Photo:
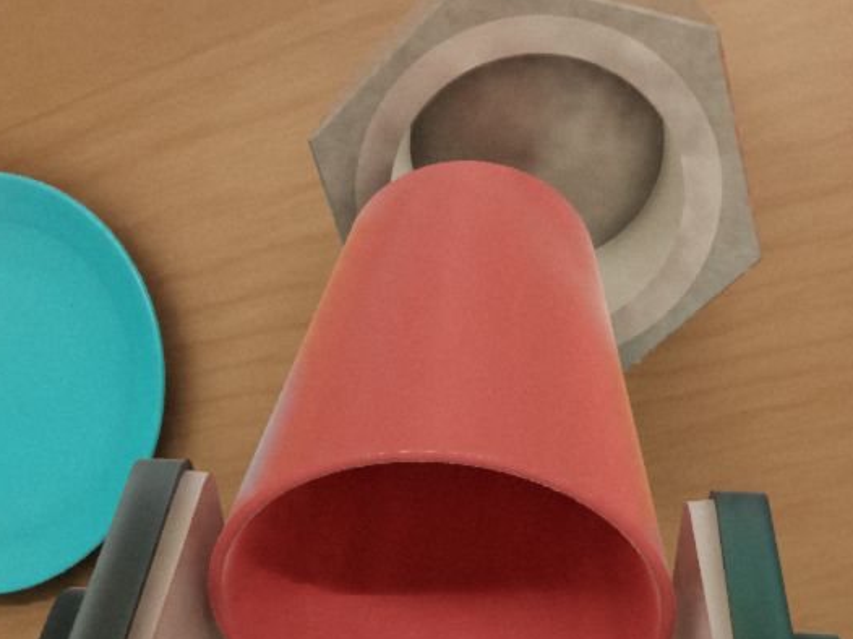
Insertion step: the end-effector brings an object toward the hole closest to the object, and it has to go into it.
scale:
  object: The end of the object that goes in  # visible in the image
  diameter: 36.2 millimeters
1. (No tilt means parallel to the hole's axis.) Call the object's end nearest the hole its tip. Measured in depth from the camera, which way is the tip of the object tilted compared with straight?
Toward the camera
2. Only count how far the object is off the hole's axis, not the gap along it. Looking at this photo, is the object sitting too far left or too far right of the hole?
It's sitting too far left.
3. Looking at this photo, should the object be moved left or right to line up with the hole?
It should be moved right.
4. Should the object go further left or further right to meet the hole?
right
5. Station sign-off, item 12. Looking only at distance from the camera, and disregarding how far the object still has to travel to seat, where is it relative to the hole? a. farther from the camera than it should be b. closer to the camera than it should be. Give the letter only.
a
